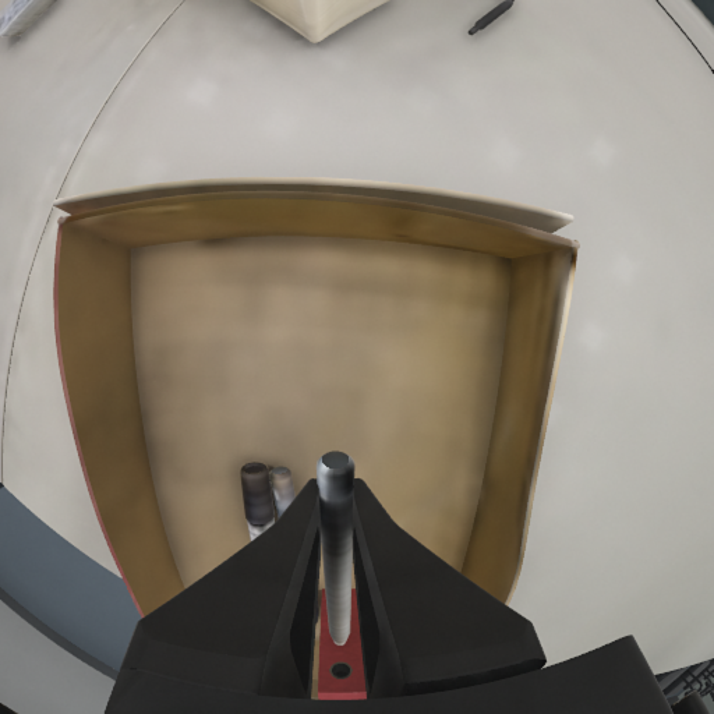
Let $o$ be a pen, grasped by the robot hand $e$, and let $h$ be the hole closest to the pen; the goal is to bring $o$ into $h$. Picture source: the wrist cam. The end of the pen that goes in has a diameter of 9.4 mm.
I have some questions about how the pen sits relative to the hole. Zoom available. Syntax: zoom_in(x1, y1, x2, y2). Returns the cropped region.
zoom_in(260, 574, 400, 714)
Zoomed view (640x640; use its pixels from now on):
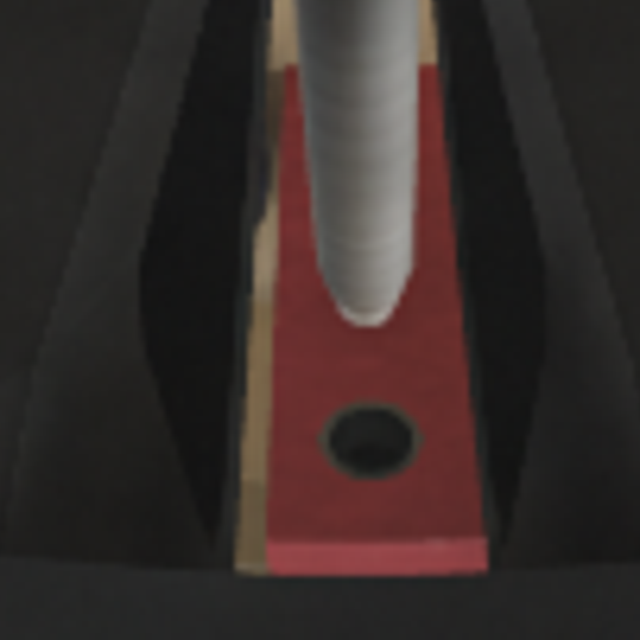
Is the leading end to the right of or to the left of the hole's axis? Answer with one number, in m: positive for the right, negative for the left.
0.0003
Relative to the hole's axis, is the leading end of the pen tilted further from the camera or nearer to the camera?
Further
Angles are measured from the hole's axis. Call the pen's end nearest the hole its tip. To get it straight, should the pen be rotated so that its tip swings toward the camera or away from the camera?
Toward the camera
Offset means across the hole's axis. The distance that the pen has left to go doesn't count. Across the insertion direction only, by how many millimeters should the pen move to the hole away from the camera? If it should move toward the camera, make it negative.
-2.2 mm
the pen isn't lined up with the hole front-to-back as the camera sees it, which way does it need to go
forward, toward the camera
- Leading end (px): (366, 306)
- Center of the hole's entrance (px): (370, 439)
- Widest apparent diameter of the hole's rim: 84 px
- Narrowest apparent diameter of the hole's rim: 65 px
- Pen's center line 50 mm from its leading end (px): (361, 144)
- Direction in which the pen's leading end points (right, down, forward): [-0.02, 0.91, 0.42]
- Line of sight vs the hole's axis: 28°
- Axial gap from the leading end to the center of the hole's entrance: 0.0333 m
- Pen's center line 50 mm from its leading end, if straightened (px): (357, 57)
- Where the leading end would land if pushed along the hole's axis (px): (372, 426)
